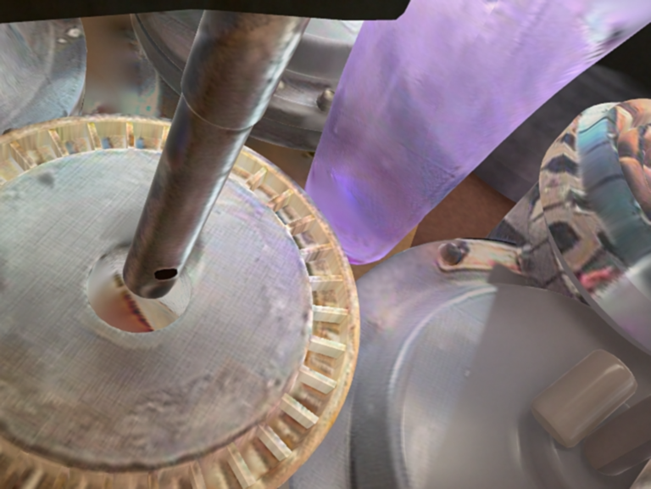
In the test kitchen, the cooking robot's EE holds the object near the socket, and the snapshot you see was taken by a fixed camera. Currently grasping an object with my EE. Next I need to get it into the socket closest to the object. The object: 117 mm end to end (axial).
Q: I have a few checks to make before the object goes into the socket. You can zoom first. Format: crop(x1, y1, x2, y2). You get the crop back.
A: crop(30, 100, 280, 350)
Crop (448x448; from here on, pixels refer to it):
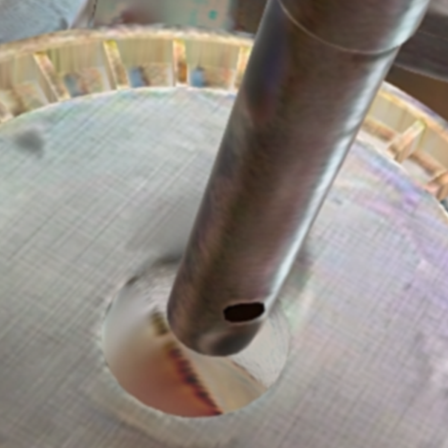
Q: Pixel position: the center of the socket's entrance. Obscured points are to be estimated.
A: [198, 334]
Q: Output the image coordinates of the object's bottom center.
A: [214, 315]
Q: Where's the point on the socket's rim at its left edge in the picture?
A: [101, 324]
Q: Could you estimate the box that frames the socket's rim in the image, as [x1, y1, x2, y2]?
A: [101, 257, 290, 417]
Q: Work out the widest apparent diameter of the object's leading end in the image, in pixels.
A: 98
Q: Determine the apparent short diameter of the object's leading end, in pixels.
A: 83
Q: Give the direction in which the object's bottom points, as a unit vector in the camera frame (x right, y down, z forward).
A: [-0.41, 0.51, 0.76]
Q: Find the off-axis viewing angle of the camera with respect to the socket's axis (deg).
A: 28
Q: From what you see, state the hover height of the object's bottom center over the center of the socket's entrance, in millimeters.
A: 6
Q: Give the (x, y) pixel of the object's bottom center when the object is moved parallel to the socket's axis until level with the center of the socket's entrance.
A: [212, 333]
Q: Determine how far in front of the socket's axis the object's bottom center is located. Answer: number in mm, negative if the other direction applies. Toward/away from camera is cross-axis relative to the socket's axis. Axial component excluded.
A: 0
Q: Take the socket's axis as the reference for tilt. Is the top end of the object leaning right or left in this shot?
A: Right.
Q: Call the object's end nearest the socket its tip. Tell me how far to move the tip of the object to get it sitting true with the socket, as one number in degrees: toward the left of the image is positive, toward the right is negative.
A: -7°
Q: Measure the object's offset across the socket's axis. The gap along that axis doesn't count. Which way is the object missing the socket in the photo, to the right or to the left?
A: It's missing it to the right.
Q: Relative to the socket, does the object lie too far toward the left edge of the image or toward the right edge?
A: It lies too far toward the right edge.
